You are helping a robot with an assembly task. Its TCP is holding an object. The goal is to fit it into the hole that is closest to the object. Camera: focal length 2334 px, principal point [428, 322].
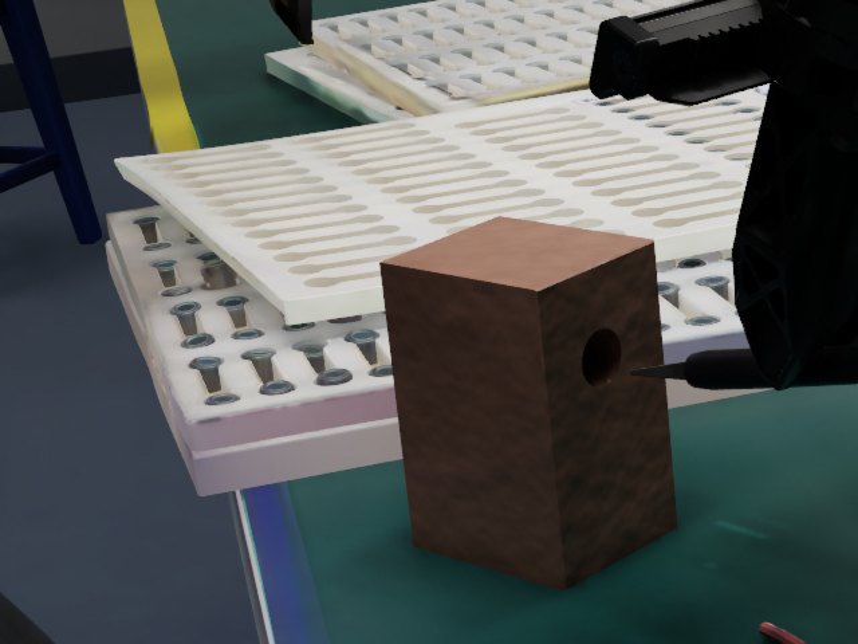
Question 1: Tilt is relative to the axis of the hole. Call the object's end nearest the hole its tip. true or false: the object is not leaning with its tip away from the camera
false
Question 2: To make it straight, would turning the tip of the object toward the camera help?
Yes
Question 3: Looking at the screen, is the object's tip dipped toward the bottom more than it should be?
Yes
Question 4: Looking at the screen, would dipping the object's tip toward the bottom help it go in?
No
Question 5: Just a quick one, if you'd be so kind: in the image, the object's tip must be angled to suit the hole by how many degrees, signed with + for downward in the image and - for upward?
-8.5°
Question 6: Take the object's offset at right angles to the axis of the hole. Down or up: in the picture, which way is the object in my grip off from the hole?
down
